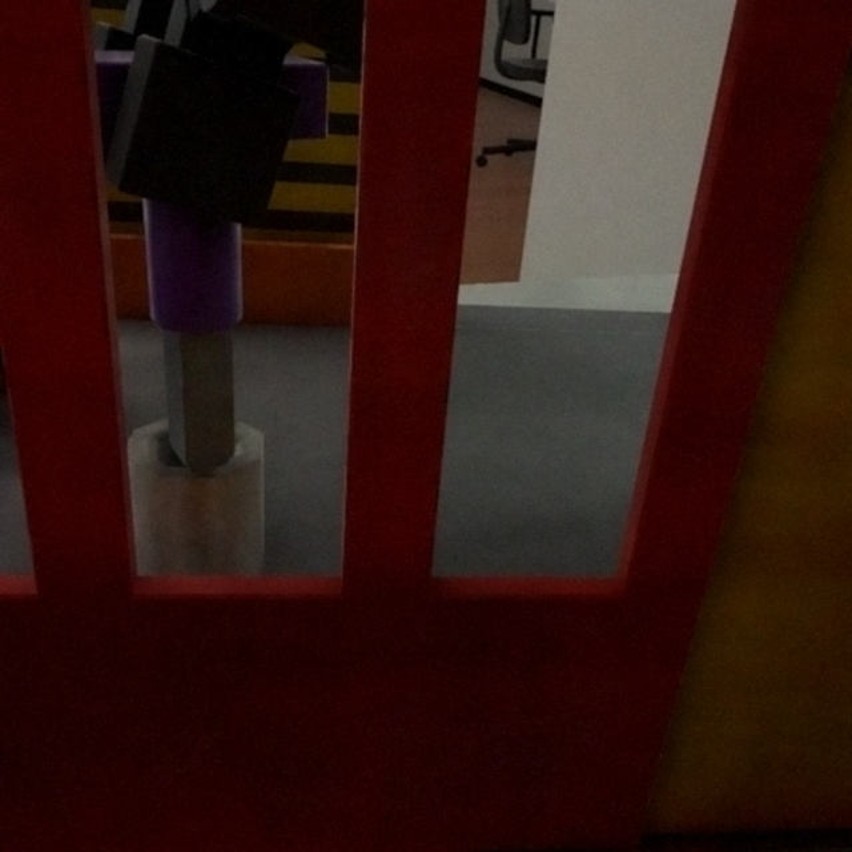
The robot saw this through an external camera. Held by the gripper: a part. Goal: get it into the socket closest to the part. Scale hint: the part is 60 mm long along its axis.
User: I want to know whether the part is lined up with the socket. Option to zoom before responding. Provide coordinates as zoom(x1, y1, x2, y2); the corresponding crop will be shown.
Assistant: zoom(10, 320, 310, 620)
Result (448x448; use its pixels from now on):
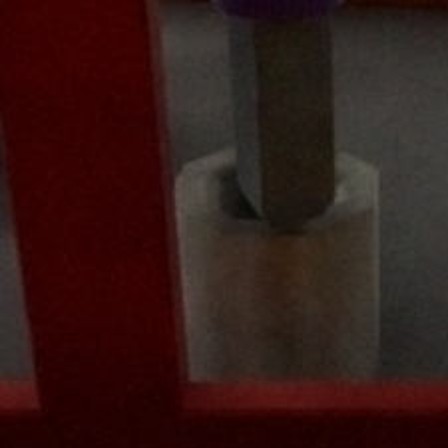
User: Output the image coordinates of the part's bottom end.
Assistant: [287, 212]
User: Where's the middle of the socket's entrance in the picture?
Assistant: [276, 184]
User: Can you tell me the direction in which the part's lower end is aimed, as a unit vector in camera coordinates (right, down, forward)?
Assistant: [-0.07, 0.89, 0.45]
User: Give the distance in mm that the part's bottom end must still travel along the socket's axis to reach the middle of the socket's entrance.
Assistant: 1.8 mm
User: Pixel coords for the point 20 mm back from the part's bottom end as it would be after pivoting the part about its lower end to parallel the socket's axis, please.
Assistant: [280, 38]
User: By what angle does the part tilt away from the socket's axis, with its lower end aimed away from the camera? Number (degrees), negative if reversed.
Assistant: -0.3
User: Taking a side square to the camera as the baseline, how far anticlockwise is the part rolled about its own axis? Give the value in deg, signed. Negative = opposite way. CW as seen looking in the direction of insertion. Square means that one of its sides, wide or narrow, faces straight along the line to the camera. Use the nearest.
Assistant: 19.9
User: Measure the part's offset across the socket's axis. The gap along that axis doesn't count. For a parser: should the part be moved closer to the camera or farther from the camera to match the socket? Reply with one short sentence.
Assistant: It should be moved farther from the camera.
